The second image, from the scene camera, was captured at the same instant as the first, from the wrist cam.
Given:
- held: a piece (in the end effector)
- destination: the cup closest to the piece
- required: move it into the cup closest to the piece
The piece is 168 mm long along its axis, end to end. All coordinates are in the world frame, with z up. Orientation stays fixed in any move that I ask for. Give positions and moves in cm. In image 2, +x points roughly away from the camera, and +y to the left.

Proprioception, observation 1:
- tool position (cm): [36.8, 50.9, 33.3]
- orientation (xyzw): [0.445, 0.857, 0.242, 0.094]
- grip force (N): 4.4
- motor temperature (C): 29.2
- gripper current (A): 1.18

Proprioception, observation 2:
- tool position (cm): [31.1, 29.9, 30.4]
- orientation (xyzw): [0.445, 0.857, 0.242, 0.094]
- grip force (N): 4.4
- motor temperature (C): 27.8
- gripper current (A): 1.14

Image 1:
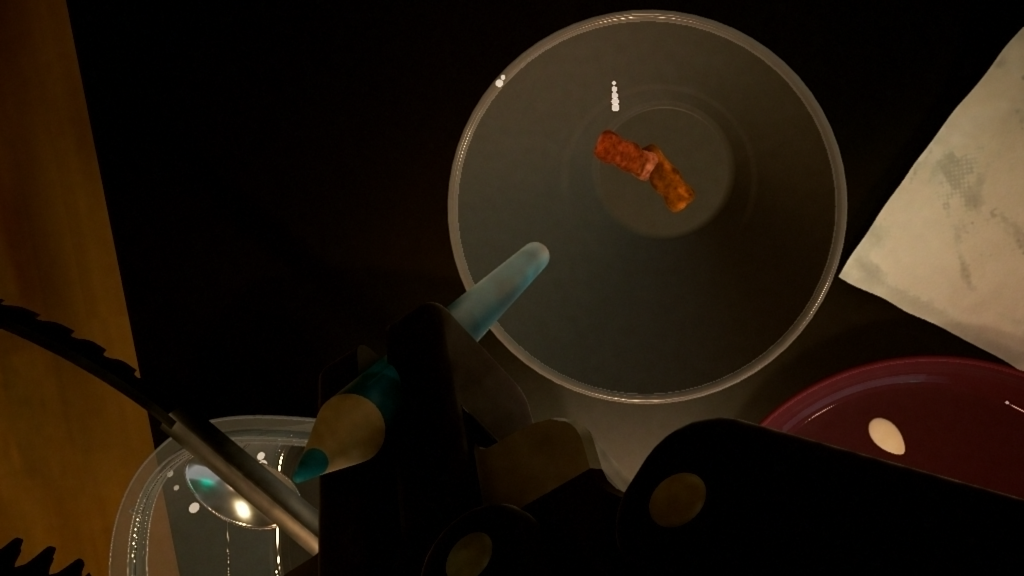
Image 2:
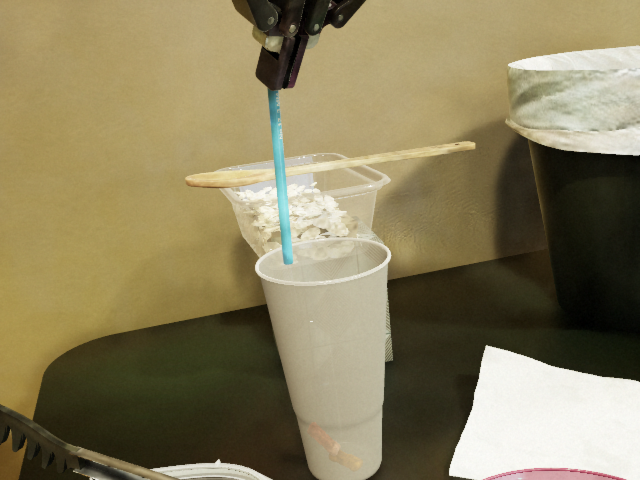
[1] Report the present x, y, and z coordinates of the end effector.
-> [31.1, 29.9, 30.4]
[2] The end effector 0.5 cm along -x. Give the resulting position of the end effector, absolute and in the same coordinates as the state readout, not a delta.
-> [30.6, 29.9, 30.4]
